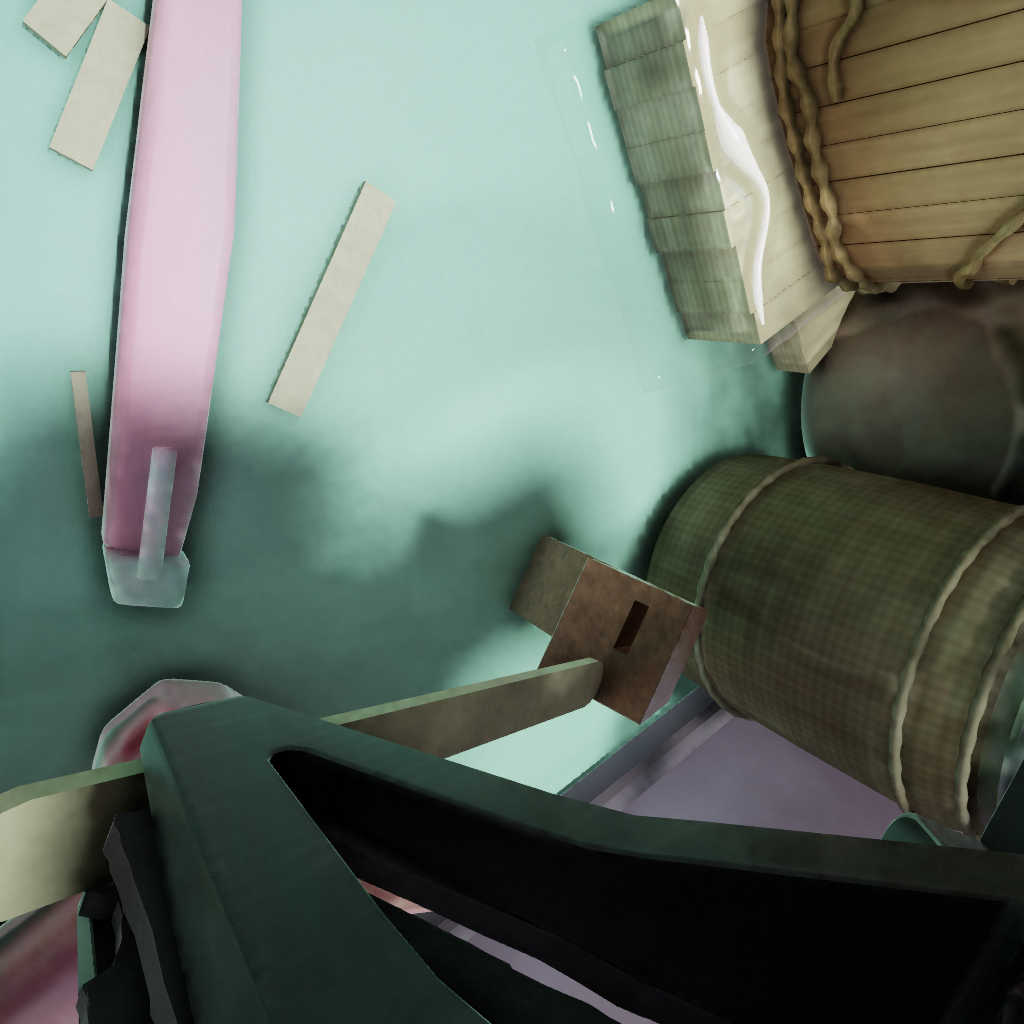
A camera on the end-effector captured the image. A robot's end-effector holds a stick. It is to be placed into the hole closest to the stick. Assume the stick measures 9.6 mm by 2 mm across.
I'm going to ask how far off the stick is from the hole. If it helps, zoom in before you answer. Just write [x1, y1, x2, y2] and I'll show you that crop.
[480, 560, 720, 800]
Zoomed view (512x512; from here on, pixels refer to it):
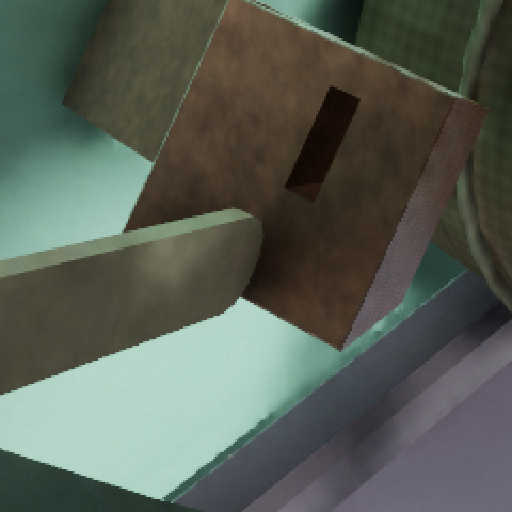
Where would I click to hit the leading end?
(249,254)
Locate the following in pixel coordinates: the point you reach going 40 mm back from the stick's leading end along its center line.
(31,319)
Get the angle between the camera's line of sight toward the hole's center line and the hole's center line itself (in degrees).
10°
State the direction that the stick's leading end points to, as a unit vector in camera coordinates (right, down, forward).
[0.50, 0.09, 0.86]
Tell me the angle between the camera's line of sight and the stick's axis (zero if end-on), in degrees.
24°
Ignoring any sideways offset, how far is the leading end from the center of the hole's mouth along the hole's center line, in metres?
Hard to tell when looking along the axis: roughly 0.0000 to 0.0080 m. A look from the side would settle it.
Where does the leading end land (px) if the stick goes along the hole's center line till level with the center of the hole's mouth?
(250,254)
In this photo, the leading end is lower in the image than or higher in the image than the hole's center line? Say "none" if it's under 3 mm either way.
lower
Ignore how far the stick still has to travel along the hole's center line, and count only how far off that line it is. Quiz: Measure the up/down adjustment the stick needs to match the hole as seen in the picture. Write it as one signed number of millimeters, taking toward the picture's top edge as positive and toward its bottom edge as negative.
+10.4 mm
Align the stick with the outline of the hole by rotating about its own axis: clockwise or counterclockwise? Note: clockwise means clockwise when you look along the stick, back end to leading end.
clockwise
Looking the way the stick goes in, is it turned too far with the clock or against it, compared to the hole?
Against it
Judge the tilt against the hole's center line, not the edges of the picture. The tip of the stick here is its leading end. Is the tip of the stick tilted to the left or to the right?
The tip is tilted to the right.
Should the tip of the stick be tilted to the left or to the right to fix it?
The tip should be tilted to the left.
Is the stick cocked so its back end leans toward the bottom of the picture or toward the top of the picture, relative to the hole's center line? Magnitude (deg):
down, 3°
